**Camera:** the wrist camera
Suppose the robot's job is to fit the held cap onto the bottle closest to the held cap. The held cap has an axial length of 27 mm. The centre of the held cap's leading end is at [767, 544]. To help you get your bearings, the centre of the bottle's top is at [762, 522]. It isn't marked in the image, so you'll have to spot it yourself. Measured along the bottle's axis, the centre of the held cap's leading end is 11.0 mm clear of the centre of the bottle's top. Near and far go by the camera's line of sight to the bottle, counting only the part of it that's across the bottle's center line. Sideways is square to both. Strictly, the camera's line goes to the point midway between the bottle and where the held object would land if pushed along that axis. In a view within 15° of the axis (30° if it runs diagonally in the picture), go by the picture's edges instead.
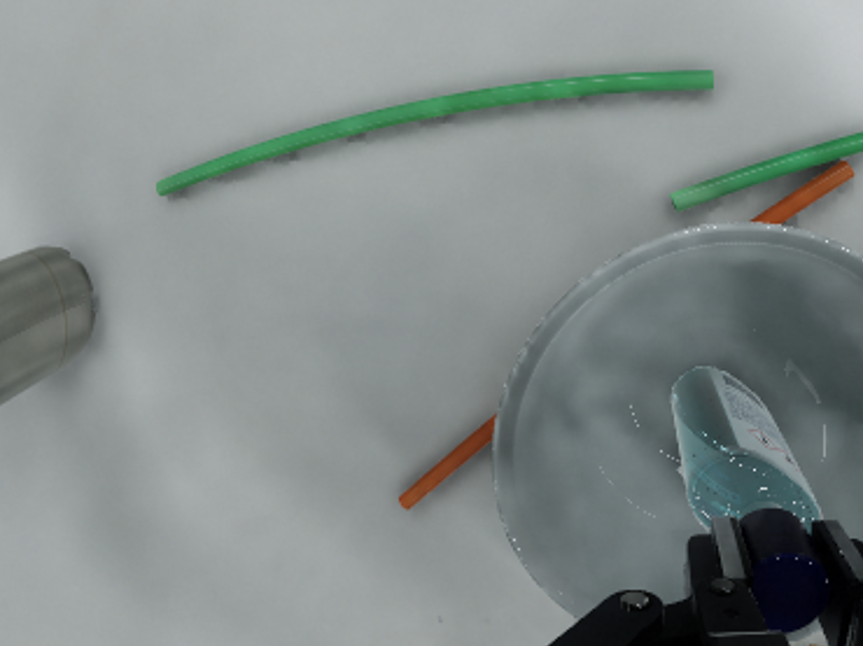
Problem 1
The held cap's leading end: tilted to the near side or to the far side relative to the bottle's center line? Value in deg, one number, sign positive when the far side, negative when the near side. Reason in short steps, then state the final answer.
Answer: Leading end at [767, 544]
20 mm back along its center line: [779, 583]
If it were straight, that would be at [782, 587]
The difference has a component of 4.8 px to the near side
At about 2.91 px/mm, that's 4.8 / 2.91 = 1.6 mm
Its tail end leans asin(1.6 / 20) = 5° that way, so its leading end points to the far side
Answer: 5
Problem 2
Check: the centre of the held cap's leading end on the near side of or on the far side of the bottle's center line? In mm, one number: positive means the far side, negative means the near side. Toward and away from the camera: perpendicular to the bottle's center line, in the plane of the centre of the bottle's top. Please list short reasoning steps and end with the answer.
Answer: Leading end at [767, 544], bottle at [762, 522]
Gap along the axis ≈ 11.0 mm
Pushed straight on, it lands at [760, 523]
Its miss has a component of 0.4 px to the far side
Scale that way ≈ 2.74 px/mm
Offset = 0.4 / 2.74 = 0.1 mm
Answer: 0.1
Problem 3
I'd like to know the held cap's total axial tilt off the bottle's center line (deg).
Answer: 5 degrees
